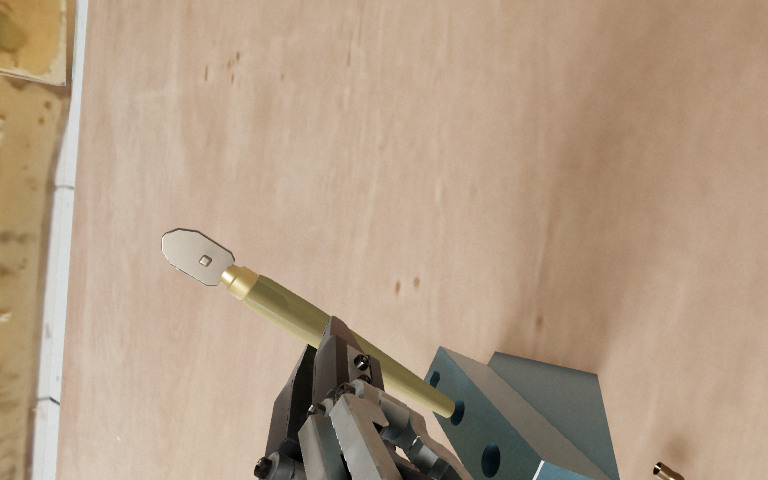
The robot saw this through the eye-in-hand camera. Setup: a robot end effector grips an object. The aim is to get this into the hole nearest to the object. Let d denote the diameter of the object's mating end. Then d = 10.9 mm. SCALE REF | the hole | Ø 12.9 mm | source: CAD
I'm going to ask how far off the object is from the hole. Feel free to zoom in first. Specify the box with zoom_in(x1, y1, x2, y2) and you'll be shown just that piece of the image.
zoom_in(360, 330, 510, 480)
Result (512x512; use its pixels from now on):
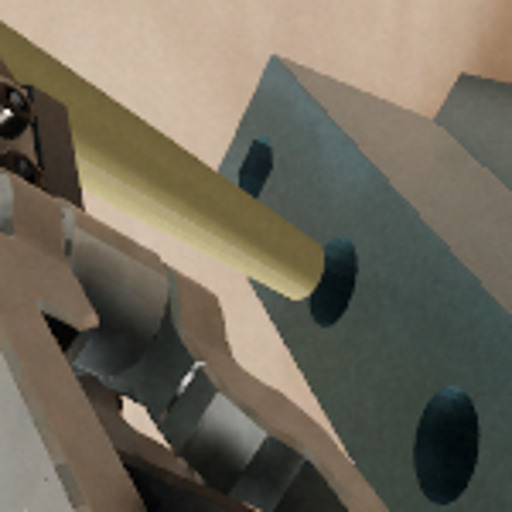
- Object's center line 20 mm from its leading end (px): (202, 208)
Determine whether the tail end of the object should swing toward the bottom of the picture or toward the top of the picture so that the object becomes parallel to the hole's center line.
Down
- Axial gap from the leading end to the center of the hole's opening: 6 mm
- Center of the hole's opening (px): (332, 281)
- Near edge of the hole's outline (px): (354, 289)
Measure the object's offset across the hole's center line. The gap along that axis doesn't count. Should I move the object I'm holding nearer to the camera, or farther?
I should move it farther.
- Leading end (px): (303, 270)
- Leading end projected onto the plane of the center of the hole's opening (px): (338, 283)
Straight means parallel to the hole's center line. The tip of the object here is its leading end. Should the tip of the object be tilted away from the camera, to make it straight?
No
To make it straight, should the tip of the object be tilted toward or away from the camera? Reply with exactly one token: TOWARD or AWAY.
TOWARD
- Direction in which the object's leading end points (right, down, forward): [0.76, 0.57, 0.31]
